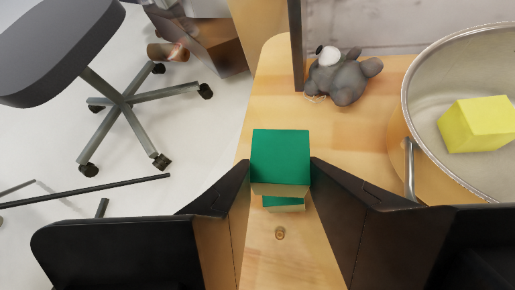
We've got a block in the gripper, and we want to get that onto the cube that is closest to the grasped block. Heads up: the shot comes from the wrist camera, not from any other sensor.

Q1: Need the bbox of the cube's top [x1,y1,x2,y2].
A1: [261, 163, 304, 206]

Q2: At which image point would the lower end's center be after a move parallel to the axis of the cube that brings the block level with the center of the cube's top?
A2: (284, 184)

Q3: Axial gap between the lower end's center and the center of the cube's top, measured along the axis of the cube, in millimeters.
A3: 26.3 mm

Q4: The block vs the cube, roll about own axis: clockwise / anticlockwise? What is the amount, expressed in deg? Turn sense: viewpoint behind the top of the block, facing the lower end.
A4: 6° clockwise

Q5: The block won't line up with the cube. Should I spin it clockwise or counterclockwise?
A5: Spin it 6° counterclockwise.

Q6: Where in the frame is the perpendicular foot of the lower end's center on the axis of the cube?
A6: (275, 172)

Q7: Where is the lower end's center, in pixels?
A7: (279, 172)

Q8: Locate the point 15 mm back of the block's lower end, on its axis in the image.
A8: (279, 164)

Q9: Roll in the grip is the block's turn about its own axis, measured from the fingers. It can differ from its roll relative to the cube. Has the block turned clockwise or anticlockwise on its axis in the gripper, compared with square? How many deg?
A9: 7° clockwise

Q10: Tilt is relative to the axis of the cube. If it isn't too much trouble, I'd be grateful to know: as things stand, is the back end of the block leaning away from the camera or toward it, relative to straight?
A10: Toward

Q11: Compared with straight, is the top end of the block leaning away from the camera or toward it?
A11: Toward

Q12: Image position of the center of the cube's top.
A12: (281, 184)

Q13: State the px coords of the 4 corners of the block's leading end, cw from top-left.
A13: (257, 150), (303, 152), (304, 198), (254, 195)

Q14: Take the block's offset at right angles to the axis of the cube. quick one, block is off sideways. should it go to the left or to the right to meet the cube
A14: to the left

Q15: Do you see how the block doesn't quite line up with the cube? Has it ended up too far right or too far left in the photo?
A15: It's ended up too far right.

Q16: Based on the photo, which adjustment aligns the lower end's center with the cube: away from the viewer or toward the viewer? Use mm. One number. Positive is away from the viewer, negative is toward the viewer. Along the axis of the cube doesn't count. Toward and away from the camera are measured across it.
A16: +1.0

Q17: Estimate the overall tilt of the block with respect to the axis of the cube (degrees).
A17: 8
